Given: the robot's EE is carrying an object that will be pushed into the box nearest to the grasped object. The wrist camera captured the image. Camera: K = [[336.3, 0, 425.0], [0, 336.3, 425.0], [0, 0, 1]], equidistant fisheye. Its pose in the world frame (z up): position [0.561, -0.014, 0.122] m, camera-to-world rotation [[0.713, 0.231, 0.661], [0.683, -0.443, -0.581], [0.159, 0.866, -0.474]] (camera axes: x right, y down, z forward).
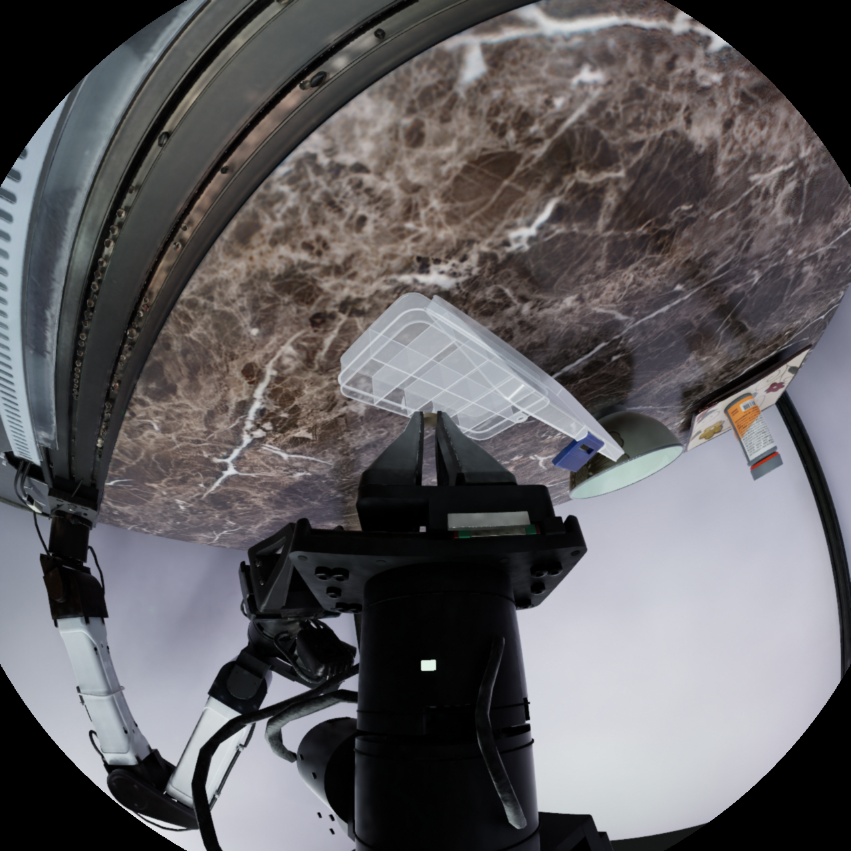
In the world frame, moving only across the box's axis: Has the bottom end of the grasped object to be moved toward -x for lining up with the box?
No
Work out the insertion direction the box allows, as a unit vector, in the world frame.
[0.00, 0.00, -1.00]
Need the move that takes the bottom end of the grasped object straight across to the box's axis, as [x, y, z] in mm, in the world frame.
[7.5, 3.1, 0.0]
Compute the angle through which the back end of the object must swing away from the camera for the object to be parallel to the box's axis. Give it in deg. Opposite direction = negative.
+1
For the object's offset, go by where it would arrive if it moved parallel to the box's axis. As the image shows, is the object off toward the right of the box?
No
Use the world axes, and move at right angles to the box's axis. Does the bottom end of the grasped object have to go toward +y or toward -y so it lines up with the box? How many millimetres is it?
3.1 mm +y
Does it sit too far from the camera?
No.
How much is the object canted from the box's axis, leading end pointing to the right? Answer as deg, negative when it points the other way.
+9
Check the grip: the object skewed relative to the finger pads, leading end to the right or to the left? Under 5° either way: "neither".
neither
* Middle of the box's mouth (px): (440, 409)
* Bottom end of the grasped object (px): (429, 415)
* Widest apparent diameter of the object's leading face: 20 px
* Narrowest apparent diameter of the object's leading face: 10 px
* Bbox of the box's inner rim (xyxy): [408, 390, 472, 425]
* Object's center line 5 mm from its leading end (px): (429, 423)
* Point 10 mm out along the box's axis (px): (443, 424)
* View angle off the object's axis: 60°
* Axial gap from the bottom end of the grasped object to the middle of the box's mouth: 4.8 mm
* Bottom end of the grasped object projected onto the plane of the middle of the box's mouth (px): (428, 408)
